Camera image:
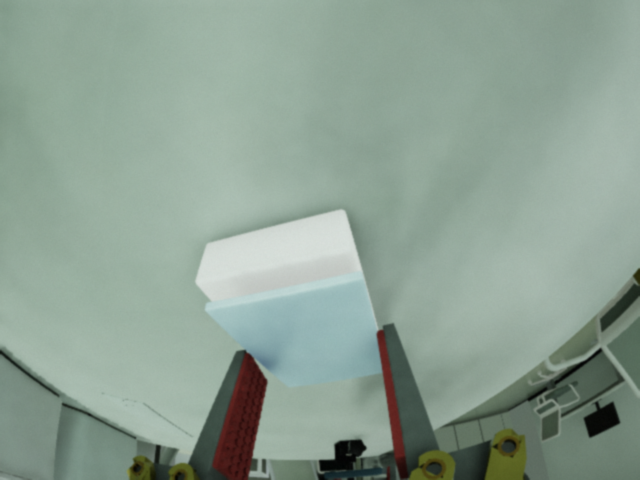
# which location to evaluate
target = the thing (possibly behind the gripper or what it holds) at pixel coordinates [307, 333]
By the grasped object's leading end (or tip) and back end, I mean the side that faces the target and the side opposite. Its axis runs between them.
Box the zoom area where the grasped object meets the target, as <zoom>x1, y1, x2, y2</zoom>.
<zoom>90, 70, 450, 430</zoom>
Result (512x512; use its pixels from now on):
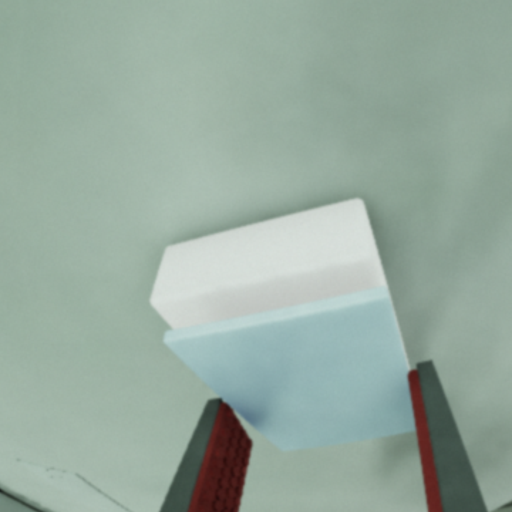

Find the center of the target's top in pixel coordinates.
[308, 374]

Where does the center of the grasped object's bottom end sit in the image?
[318, 389]

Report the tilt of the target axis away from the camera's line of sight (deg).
61.2

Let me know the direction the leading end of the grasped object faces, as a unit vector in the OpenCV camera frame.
[-0.06, -0.69, 0.73]

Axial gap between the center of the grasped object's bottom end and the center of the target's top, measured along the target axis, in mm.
14.3 mm

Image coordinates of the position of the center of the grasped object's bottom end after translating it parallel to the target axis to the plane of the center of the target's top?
[317, 350]

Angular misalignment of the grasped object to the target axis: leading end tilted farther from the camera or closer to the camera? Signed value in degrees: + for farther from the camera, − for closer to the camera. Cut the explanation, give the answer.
+0.1

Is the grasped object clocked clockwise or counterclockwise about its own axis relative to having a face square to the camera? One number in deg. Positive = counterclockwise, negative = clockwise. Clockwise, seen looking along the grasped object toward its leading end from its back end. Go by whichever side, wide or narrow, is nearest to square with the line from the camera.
+15.3

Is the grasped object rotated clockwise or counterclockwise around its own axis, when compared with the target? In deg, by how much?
0.3° clockwise

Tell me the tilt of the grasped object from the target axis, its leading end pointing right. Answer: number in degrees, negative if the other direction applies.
-1.1

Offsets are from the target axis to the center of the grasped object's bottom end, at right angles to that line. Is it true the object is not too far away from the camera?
Yes

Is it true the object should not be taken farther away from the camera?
No
